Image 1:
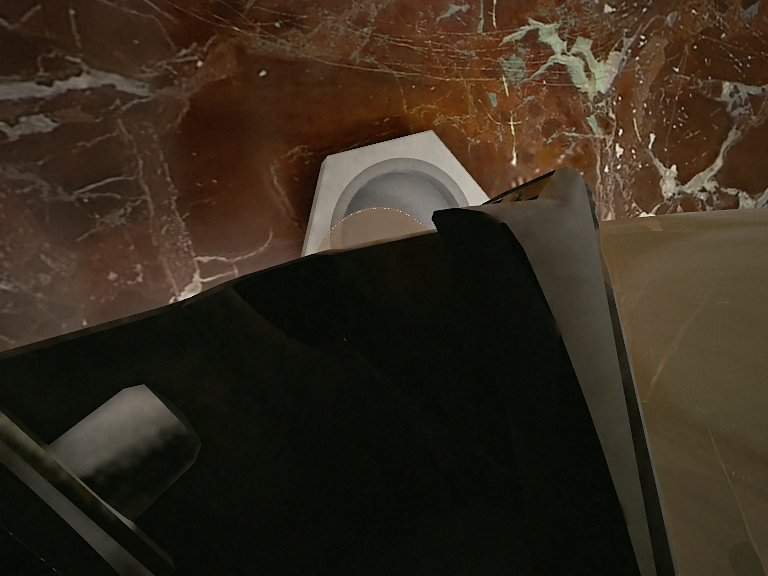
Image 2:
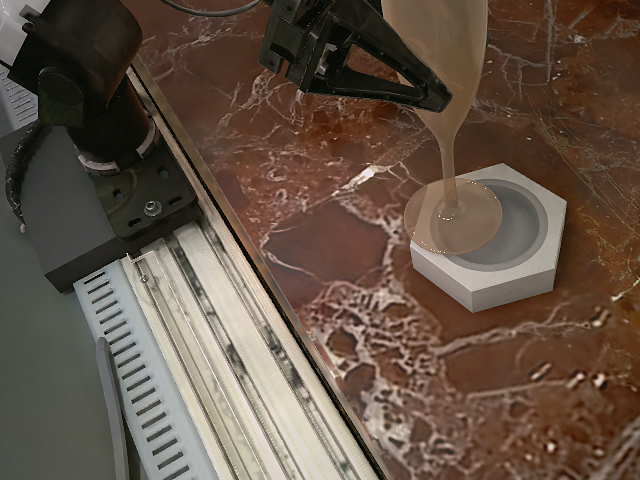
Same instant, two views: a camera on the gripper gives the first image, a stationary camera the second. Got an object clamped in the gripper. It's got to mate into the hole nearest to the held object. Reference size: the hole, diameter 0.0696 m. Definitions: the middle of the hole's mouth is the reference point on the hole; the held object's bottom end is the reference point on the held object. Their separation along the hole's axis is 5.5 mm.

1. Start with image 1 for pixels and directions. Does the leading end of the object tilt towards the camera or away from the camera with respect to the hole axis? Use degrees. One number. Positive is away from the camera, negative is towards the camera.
+1
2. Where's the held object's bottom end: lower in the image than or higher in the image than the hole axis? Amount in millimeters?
22.8 mm lower
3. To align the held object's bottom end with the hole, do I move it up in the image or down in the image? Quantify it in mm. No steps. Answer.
22.8 mm up
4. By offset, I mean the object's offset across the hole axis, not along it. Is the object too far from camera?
No
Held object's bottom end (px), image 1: (380, 273)
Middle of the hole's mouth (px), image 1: (405, 236)
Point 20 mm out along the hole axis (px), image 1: (417, 238)
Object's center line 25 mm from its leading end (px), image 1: (392, 280)
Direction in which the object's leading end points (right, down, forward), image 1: [-0.23, -0.16, 0.96]
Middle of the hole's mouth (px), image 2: (488, 223)
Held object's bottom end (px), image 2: (452, 216)
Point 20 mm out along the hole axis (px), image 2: (487, 205)
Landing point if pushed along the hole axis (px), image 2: (452, 221)
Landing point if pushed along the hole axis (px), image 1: (377, 272)
